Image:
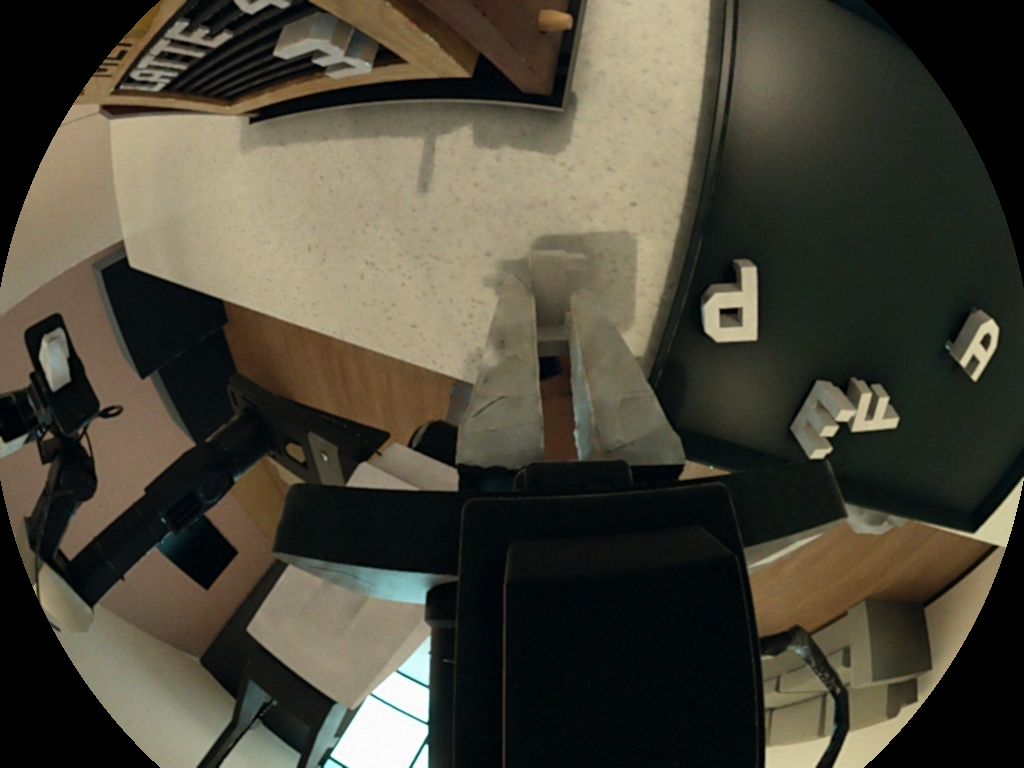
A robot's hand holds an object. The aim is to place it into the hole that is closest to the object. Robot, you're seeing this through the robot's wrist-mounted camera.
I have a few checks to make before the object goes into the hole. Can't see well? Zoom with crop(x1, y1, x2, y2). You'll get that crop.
crop(480, 220, 690, 430)
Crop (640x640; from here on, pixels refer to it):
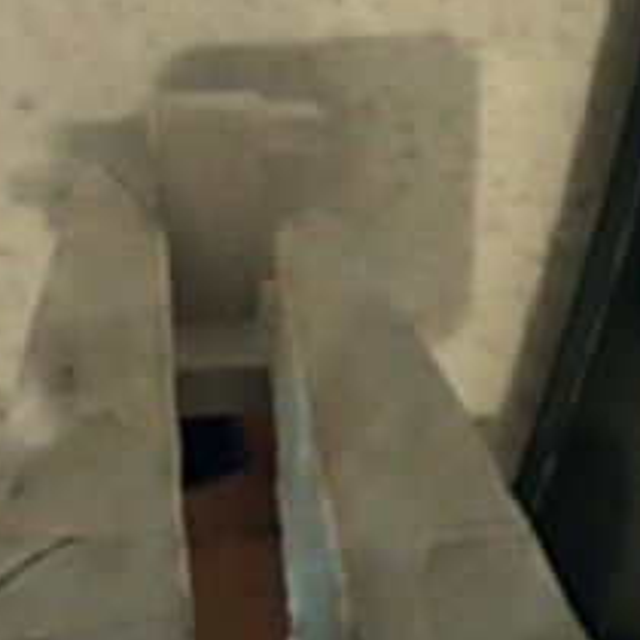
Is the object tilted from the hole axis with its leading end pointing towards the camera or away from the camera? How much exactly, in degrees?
7.4 degrees away
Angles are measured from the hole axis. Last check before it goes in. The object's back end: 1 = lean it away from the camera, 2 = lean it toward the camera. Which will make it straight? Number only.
1
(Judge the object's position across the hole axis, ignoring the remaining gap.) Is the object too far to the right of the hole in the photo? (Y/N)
Y
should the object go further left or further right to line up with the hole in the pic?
further left
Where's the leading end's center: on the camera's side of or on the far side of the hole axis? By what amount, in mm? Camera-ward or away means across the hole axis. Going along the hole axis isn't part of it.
1.7 mm to the far side
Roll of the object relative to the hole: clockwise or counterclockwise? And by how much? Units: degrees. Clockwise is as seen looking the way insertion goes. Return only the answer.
0.4 degrees counterclockwise
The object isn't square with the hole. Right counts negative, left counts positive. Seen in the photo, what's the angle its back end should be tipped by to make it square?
10.1°
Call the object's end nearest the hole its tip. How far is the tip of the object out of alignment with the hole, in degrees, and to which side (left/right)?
10.1 degrees, left
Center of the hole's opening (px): [155, 438]
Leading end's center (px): [234, 357]
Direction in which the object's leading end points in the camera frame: [0.05, 0.80, 0.60]
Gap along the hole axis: 7.1 mm
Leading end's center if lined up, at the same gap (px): [142, 382]
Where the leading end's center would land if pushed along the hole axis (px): [244, 412]
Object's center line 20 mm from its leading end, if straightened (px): [199, 187]
